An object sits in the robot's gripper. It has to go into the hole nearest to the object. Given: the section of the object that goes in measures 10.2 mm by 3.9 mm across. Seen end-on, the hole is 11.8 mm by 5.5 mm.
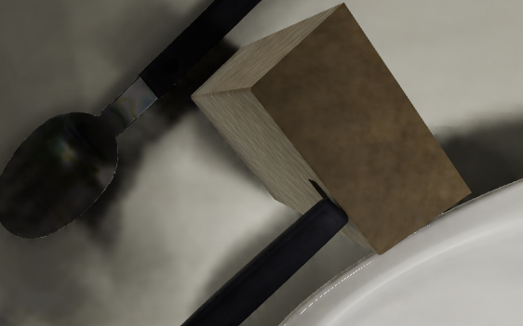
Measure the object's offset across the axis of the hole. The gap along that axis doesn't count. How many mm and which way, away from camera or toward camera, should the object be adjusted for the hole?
4 mm away from the camera.

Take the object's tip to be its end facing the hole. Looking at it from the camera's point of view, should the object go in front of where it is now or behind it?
behind

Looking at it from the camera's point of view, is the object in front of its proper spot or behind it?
front

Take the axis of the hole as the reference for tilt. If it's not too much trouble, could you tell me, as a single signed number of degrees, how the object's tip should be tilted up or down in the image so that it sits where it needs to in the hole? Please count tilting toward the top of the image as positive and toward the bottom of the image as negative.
-5.9°

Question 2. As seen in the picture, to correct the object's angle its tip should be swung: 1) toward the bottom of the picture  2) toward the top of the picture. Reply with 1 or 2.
1

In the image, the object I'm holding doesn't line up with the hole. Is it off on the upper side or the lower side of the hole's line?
lower
